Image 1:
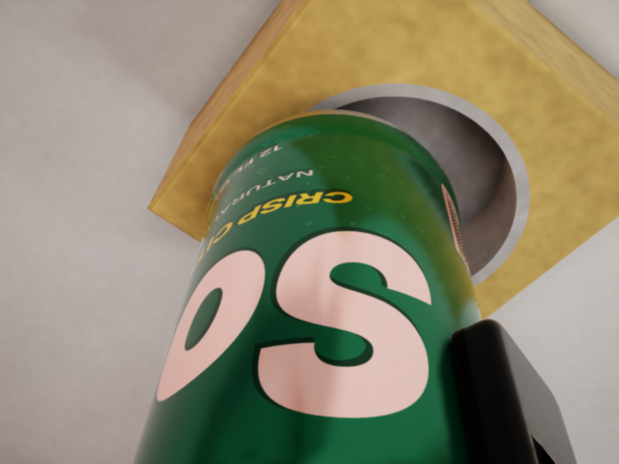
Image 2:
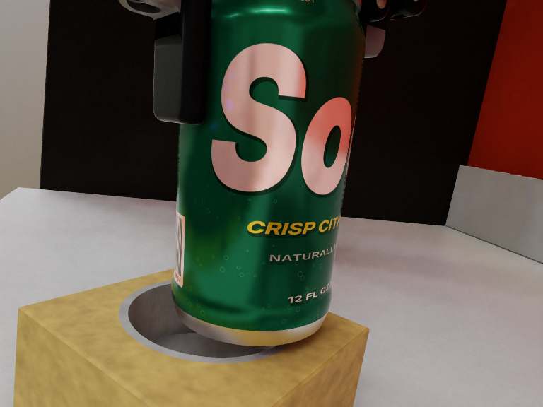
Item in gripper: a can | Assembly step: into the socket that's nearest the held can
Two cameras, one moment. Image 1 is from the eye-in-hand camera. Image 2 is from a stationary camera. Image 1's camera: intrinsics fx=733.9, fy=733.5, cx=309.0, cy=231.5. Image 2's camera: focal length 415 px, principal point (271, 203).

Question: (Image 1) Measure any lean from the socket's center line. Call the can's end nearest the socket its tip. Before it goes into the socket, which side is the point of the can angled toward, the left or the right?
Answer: It's angled toward the left.

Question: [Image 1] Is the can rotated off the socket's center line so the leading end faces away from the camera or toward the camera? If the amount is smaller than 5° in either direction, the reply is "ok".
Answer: ok

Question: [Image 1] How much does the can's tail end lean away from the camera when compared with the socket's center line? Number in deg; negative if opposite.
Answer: -1

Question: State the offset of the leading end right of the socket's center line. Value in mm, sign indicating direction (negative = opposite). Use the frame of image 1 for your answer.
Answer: -13.4

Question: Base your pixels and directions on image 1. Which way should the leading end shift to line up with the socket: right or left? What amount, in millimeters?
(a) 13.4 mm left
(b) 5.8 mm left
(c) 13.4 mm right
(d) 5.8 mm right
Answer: c
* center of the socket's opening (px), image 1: (391, 207)
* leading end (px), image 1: (332, 211)
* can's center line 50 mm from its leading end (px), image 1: (328, 373)
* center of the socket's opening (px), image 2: (211, 312)
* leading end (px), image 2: (250, 308)
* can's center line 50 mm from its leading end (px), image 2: (262, 166)
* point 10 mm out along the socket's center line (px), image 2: (215, 286)
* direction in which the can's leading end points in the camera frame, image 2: [-0.09, 0.98, 0.19]
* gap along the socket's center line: 4.0 mm
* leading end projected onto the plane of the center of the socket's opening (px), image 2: (248, 318)
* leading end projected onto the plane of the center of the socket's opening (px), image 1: (334, 201)

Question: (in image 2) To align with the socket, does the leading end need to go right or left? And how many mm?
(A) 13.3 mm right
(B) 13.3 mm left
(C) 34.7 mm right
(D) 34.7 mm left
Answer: B

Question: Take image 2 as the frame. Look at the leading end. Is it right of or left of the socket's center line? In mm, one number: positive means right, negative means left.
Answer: +13.3
